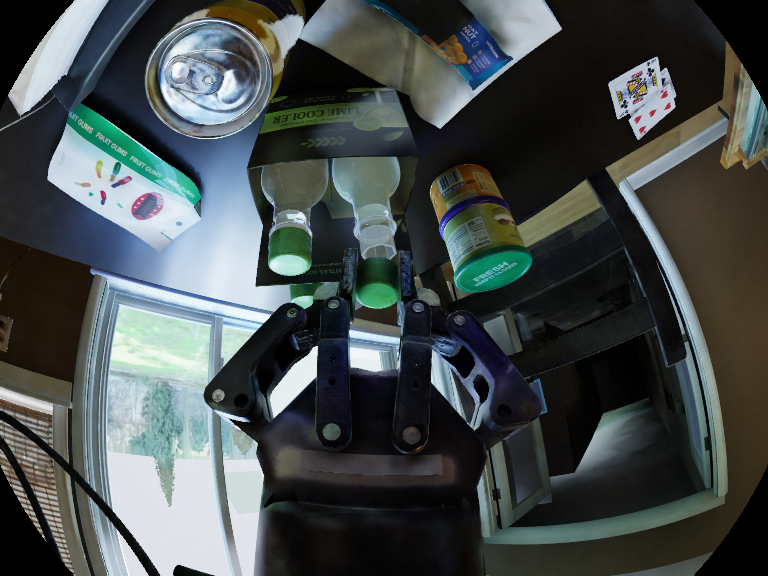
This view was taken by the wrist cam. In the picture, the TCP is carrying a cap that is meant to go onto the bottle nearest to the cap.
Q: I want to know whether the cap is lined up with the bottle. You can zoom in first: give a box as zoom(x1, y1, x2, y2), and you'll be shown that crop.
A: zoom(330, 220, 430, 320)
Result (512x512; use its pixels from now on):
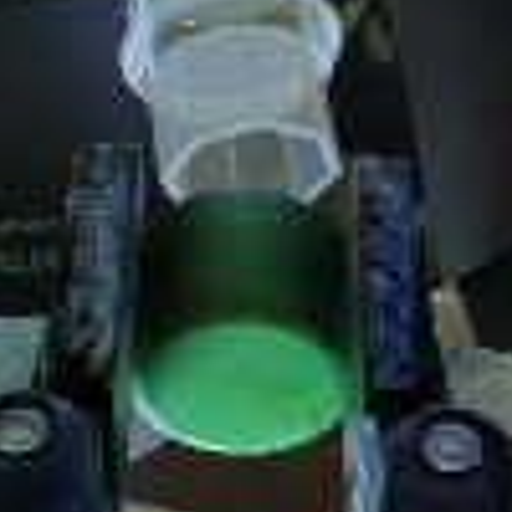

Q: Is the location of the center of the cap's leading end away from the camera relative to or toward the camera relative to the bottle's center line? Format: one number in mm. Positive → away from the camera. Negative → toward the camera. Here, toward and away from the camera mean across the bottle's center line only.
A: 7.8

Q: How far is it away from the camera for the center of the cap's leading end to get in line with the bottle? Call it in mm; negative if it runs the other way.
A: -7.8

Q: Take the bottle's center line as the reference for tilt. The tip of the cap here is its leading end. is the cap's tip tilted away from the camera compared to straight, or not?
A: yes

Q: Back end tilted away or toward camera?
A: toward

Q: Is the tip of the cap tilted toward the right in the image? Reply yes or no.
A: yes

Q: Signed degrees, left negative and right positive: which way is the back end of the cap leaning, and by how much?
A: -8°
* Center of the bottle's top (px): [251, 174]
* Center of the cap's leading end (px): [244, 270]
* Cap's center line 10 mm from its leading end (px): [241, 335]
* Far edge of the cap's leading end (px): [252, 344]
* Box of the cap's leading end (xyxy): [131, 187, 356, 344]
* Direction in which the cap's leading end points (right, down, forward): [0.01, -0.75, 0.66]
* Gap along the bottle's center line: 7.7 mm
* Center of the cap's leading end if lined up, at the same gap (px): [260, 232]
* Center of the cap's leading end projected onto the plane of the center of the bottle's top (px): [235, 213]
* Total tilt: 17°
